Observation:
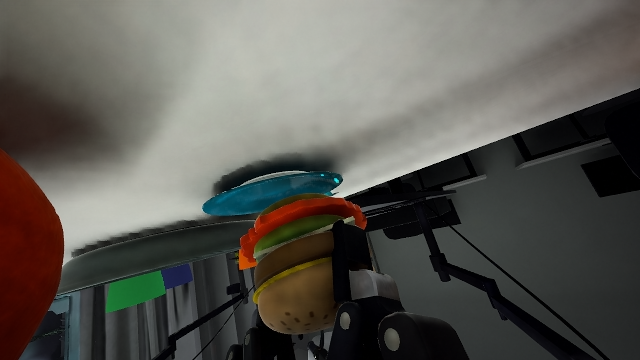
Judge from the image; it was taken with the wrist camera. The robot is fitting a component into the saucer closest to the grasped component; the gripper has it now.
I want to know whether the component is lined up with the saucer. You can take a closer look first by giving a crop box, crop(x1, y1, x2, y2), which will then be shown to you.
crop(90, 70, 380, 360)
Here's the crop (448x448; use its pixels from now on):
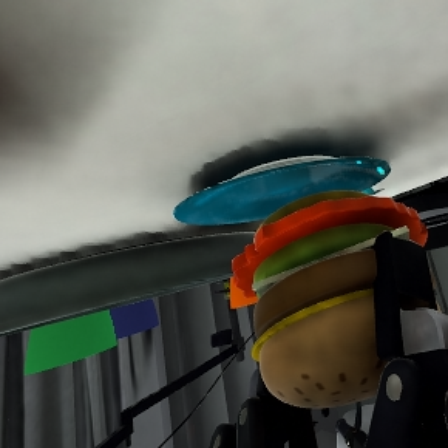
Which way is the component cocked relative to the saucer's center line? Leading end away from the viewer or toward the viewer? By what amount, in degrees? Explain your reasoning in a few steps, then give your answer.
If it were straight, the component would be seen about 85° from end-on
It's seen about 60° from end-on
Its rear end leans 85 - 60 = 25° toward the viewer, so its leading end points away from the viewer
So: away, 25°
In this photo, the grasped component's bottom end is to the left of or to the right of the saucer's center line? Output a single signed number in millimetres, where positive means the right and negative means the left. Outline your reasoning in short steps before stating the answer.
Leading end at (323, 228), saucer at (291, 197)
Gap along the axis ≈ 18.5 mm
Pushed straight in, it lands at (314, 189)
Its miss has a component of 23.8 px to the right
Scale that way ≈ 2.14 px/mm
Offset = 23.8 / 2.14 = 11.1 mm
So: +11.1
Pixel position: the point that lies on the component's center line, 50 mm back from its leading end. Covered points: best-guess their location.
(349, 347)
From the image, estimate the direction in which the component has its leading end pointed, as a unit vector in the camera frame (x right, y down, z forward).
[-0.25, -0.74, 0.62]
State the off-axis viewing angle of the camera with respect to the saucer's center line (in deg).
79°
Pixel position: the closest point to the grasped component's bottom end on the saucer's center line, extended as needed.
(299, 235)
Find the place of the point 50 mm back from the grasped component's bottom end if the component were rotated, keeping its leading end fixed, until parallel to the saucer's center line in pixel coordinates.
(350, 344)
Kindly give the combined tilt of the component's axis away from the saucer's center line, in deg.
25°
